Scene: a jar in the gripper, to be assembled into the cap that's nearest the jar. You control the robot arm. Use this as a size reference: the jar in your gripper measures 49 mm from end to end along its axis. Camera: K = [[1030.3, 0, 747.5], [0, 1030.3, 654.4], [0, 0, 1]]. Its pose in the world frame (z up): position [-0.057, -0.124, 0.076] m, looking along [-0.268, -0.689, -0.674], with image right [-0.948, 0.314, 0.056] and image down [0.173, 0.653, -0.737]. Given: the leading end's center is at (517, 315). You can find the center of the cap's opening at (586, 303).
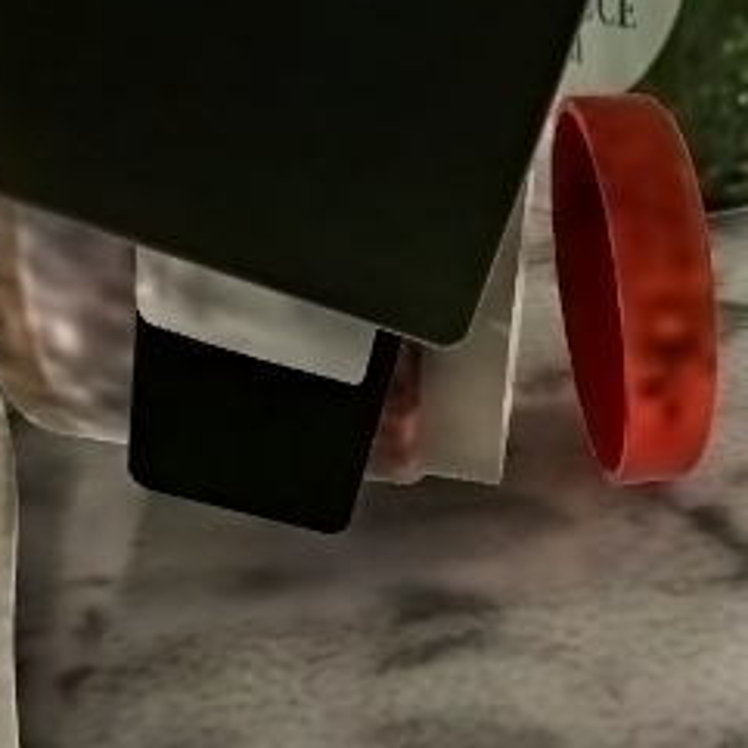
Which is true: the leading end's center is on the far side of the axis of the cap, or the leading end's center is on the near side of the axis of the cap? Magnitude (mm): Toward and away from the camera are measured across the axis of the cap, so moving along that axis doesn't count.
Can't tell exactly from this view: probably between 2.0 mm to the near side and 8.0 mm to the far side. I'd look again from closer, or from another side.

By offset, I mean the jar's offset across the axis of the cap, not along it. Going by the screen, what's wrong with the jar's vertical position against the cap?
It's low

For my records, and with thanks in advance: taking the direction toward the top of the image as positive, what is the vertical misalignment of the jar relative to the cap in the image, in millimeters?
-0.7 mm

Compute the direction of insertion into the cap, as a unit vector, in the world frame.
[-1.00, 0.00, 0.01]

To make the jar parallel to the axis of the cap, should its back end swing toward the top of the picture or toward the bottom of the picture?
Down

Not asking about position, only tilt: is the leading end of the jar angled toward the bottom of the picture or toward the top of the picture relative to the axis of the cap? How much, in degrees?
Down, 15 deg

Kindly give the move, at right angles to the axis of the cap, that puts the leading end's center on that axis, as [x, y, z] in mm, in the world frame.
[0.0, -0.1, 0.7]

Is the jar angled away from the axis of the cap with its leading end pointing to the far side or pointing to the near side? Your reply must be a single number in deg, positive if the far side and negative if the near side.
-7

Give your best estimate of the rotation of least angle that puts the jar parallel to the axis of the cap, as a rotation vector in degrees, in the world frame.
[0, 11, 13]
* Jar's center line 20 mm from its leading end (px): (339, 283)
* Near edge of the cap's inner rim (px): (619, 299)
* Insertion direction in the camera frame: [0.95, -0.18, 0.26]
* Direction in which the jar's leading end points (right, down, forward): [0.97, 0.11, 0.23]
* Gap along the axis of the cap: 8.3 mm
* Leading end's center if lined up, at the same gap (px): (517, 309)
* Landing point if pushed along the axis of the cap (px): (587, 309)
